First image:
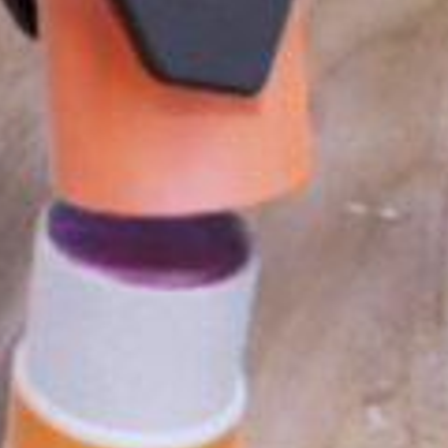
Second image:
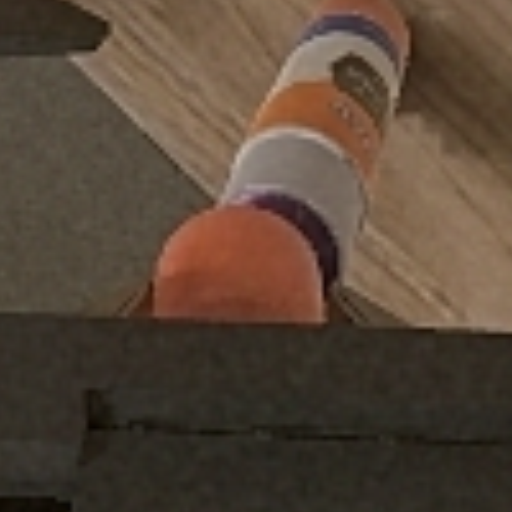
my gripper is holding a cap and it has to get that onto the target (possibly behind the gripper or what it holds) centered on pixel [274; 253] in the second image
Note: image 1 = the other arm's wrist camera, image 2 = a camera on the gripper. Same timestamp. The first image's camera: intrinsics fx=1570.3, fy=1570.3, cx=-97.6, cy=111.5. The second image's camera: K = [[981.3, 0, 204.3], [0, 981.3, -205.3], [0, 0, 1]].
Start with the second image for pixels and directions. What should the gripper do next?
Swing the cap's tail end 13° to the left and 9° further from the camera, pivoting on its leading end. Shift the cap 4 mm to the right and 2 mm nearer to the camera. Then guide it straight on.
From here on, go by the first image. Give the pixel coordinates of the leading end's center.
(179,176)
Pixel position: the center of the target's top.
(148,231)
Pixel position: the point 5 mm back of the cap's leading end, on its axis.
(175,131)
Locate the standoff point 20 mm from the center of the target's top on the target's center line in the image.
(170,67)
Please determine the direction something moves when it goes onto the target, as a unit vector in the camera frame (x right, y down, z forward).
[-0.05, 0.89, 0.44]
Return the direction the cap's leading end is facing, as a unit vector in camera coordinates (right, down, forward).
[0.11, 0.97, 0.23]
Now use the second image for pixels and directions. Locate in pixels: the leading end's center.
(237,283)
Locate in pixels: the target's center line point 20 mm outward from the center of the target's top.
(244,331)
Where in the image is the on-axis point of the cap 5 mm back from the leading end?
(237,301)
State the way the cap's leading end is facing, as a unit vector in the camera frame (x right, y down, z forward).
[0.03, -0.09, 1.00]
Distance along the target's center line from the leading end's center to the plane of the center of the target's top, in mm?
9 mm
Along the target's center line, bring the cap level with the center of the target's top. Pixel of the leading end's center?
(251,251)
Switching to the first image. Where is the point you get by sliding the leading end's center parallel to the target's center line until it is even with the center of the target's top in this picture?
(168,249)
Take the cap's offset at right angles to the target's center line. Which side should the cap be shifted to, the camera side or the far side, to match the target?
The far side, 3 mm.
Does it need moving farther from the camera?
Yes.
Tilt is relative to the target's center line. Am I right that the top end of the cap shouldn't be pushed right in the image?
No
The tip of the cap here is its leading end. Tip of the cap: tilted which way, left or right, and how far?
12° to the right
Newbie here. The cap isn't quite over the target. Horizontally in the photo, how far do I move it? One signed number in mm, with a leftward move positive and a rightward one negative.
+2 mm
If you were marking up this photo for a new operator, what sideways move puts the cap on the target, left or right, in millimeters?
Left, 2 mm
